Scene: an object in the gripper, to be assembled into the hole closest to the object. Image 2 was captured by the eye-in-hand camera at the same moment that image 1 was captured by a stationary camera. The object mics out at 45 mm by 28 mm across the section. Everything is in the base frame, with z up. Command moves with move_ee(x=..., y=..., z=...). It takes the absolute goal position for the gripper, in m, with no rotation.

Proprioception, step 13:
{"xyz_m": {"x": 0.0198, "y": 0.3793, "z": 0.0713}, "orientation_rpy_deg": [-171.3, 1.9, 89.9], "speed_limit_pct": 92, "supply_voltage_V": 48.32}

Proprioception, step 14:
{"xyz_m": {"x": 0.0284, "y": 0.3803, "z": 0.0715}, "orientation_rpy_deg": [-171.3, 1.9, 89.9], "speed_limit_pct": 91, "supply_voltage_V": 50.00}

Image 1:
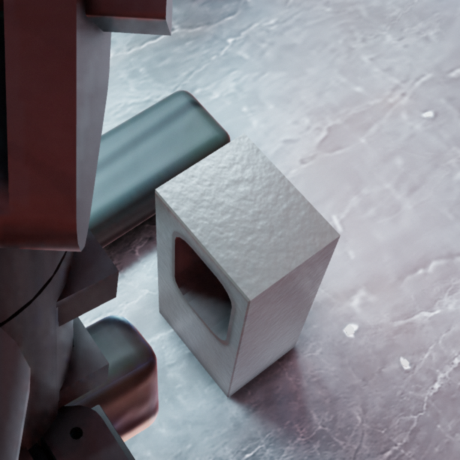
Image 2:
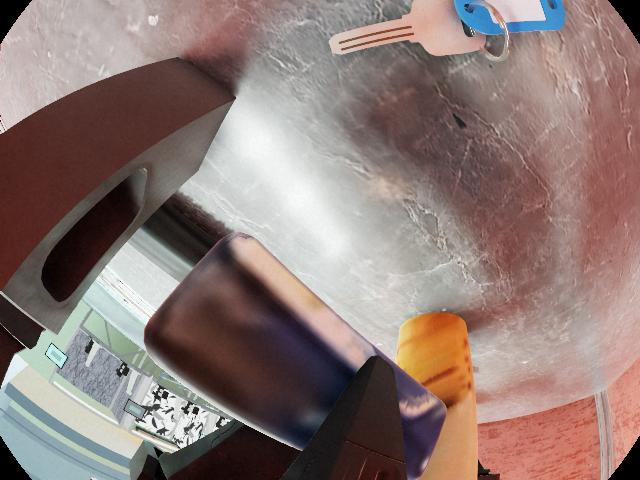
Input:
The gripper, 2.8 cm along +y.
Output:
move_ee(x=0.0284, y=0.4083, z=0.0715)

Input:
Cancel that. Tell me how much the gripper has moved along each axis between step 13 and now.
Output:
{"x": 0.0086, "y": 0.0010, "z": 0.0002}
